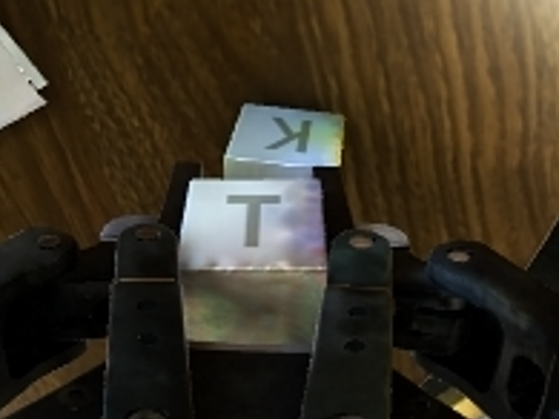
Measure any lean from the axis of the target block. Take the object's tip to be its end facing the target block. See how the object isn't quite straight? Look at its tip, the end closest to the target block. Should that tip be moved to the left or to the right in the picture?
Right
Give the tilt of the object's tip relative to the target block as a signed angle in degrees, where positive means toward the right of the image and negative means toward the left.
-7.6°
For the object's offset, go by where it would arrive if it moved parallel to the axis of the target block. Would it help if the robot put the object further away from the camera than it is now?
Yes
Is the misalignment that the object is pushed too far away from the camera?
No
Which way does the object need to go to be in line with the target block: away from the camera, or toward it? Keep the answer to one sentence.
It needs to go away from the camera.
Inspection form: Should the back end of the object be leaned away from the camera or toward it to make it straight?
The back end should be leaned 3.1° away from the camera.
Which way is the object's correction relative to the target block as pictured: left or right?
Right
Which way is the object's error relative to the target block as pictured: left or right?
Left
